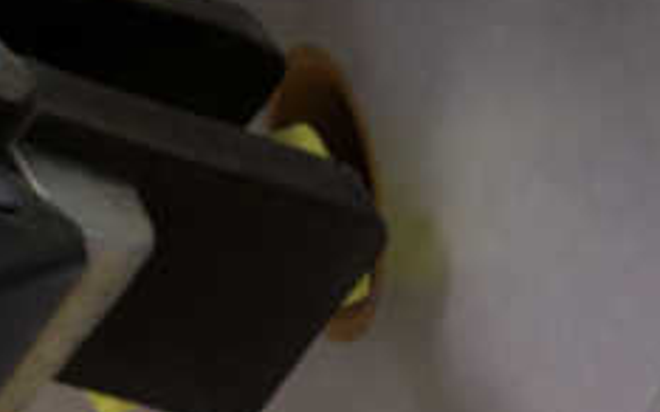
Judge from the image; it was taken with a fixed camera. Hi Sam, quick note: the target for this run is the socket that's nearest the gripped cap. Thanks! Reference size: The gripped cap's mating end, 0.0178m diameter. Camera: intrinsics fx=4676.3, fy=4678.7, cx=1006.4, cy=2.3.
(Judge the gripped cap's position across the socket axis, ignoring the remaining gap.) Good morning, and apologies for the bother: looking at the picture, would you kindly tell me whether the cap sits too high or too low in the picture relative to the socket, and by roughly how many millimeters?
Too low, by 1.4 mm
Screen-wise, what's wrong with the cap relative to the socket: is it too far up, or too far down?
It's too far down on the screen.
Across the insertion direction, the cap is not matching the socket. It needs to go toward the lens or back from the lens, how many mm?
Back from the lens, 12.3 mm.
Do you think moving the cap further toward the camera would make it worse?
Yes
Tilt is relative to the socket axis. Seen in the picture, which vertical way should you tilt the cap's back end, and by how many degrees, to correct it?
Up, 12°
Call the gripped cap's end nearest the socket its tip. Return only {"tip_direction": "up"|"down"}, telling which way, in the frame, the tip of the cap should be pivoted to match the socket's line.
{"tip_direction": "down"}
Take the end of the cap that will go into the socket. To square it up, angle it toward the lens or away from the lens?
Away from the lens
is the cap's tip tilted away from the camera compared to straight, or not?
no
